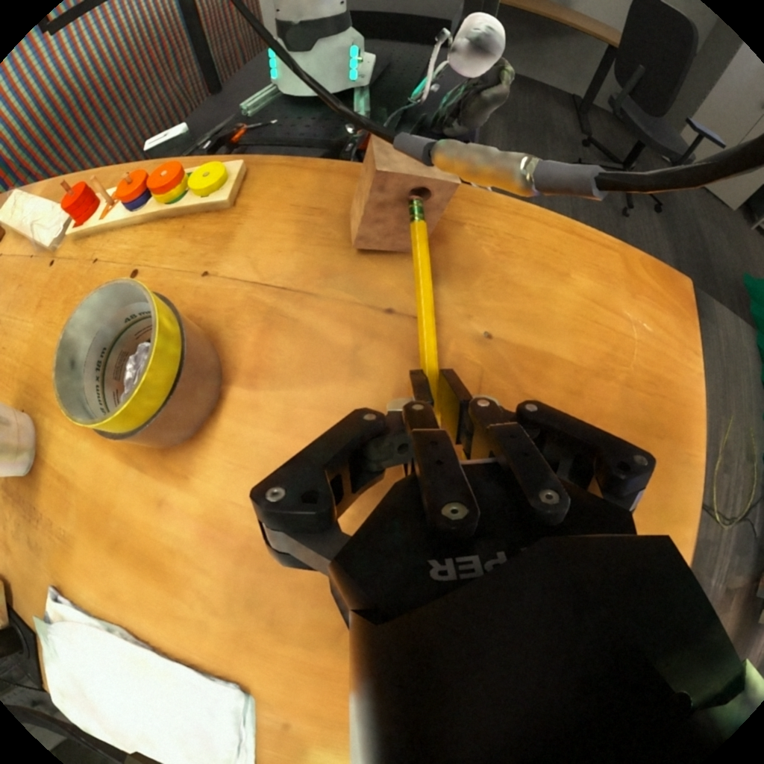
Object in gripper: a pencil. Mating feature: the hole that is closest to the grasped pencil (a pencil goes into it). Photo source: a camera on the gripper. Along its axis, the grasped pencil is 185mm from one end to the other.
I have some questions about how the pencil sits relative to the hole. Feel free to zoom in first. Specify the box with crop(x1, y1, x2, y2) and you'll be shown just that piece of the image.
crop(360, 160, 460, 260)
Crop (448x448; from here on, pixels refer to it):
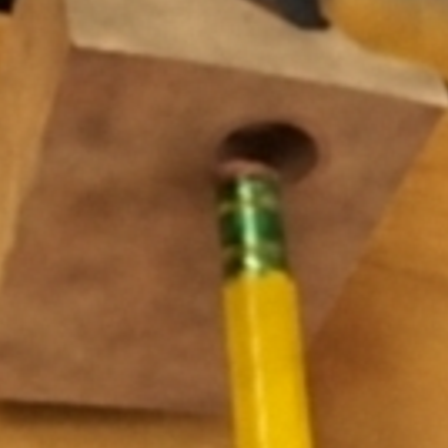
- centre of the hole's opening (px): (266, 156)
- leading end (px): (244, 164)
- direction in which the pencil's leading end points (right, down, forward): [-0.05, -1.00, 0.03]
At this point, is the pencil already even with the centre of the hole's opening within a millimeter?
yes
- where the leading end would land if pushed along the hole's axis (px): (244, 160)
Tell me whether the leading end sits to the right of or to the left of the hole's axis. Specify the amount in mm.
2.9 mm left
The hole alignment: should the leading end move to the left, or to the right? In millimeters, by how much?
2.9 mm right
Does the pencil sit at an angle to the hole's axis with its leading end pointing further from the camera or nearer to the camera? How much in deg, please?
12° nearer
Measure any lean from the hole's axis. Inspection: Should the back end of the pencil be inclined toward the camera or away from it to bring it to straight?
The back end should be inclined 12° toward the camera.
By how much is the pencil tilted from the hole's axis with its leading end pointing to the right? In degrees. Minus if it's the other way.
6
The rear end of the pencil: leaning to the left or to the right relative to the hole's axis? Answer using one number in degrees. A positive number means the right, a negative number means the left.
-6
